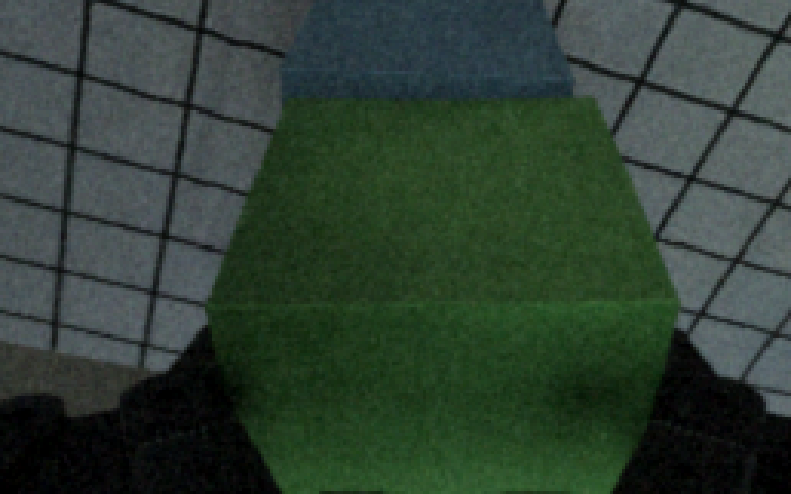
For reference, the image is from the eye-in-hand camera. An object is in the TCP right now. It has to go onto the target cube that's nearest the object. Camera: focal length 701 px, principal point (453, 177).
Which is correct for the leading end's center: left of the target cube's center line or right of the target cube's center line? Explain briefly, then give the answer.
Leading end at (442, 216), target cube at (423, 201)
Gap along the axis ≈ 2.1 mm
Pushed straight on, it lands at (442, 212)
Its miss has a component of 18.3 px right
Scale that way ≈ 3.81 px/mm
Offset = 18.3 / 3.81 = 4.8 mm
Answer: right
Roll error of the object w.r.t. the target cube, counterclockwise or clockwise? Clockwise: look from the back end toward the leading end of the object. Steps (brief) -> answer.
Across its leading end, its midline runs from (302, 217) to (580, 215)
Matched to the target cube, that would run from (302, 213) to (579, 219)
So it's rolled about 2° counterclockwise
Answer: counterclockwise
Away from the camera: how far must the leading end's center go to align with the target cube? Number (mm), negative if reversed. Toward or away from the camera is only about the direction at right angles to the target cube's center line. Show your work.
Leading end at (442, 216), target cube at (423, 201)
Gap along the axis ≈ 2.1 mm
Pushed straight on, it lands at (442, 212)
Its miss has a component of 10.2 px farther from the camera
Scale that way ≈ 3.17 px/mm
Offset = 10.2 / 3.17 = 3.2 mm
Answer: -3.2
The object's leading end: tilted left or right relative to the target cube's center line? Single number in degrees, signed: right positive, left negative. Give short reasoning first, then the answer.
Leading end at (442, 216)
50 mm back along its center line: (444, 361)
If it were straight, that would be at (442, 358)
The difference has a component of 1.6 px right
At about 4.98 px/mm, that's 1.6 / 4.98 = 0.3 mm
Its back end leans asin(0.3 / 50) = 0° that way
Answer: 0
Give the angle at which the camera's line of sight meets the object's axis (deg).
36°
